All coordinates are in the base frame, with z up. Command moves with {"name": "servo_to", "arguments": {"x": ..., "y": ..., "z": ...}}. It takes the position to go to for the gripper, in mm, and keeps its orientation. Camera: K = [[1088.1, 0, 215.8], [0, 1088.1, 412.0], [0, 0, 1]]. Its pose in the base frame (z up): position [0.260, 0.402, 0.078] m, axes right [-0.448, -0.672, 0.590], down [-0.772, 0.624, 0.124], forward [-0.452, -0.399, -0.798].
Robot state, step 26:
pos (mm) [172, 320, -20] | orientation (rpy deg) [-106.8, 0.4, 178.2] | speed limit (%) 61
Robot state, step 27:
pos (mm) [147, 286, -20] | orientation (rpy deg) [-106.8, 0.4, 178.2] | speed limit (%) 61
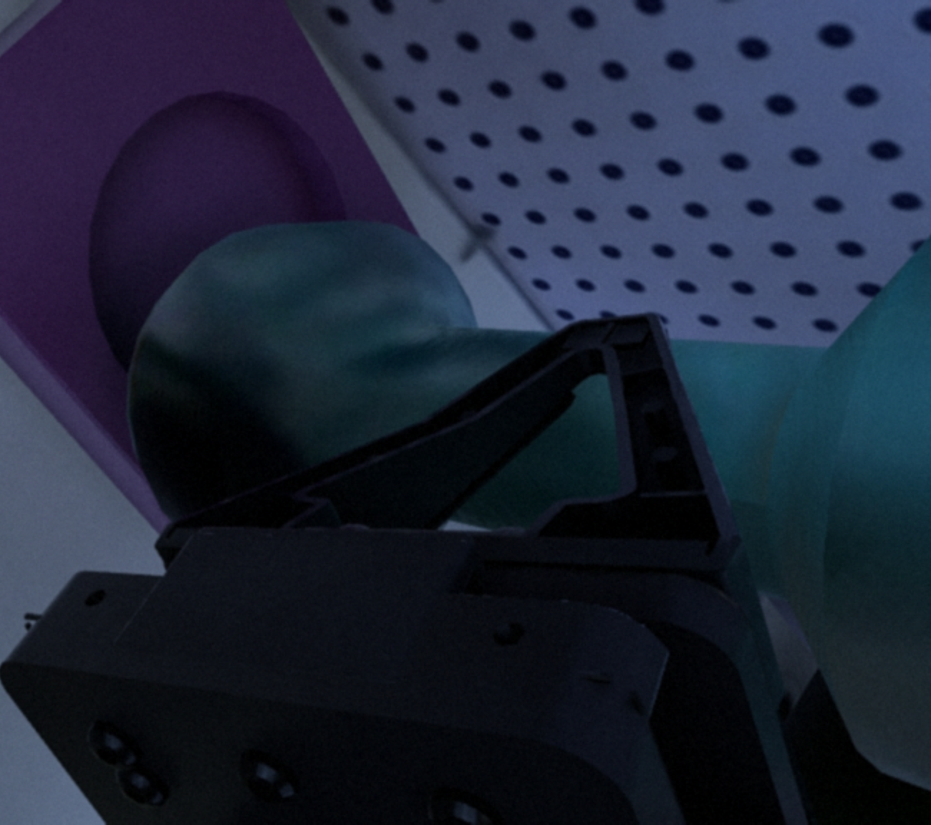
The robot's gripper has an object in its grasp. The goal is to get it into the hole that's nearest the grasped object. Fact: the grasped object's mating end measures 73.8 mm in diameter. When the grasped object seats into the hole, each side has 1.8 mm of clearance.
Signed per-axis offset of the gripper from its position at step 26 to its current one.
[-25, -34, 0]
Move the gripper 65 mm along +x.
{"name": "servo_to", "arguments": {"x": 212, "y": 286, "z": -20}}
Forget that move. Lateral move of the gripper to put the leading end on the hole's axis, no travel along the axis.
{"name": "servo_to", "arguments": {"x": 169, "y": 265, "z": -20}}
